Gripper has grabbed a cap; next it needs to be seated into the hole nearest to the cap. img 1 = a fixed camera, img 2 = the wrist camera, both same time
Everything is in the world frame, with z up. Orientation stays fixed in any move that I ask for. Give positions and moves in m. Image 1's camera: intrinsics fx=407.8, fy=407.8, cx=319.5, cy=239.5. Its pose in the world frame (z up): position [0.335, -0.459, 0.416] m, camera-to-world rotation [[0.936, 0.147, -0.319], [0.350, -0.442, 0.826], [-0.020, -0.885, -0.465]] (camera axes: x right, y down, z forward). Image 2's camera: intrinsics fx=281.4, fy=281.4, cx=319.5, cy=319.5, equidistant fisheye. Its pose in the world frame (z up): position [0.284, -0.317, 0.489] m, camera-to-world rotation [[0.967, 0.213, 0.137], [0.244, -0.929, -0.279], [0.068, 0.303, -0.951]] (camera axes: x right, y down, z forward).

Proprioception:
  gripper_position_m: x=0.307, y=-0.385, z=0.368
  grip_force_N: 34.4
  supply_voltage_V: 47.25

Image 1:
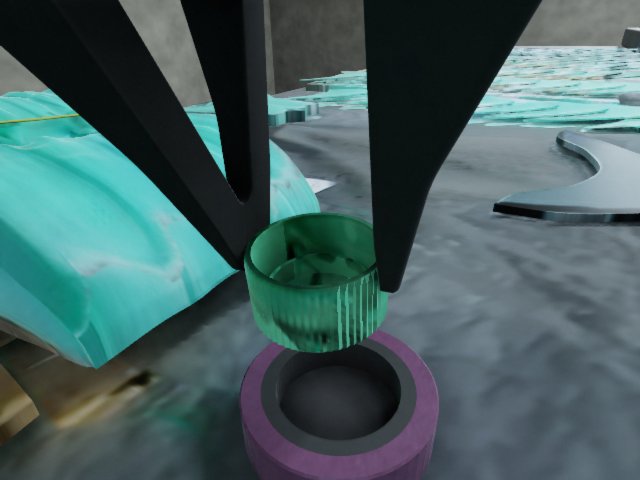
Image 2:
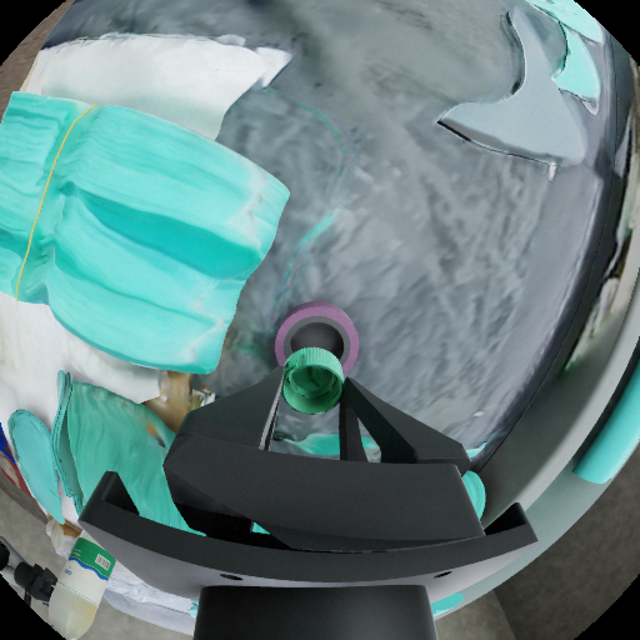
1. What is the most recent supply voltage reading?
47.25 V
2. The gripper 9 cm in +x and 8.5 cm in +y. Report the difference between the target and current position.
x=0.090, y=0.085, z=0.000
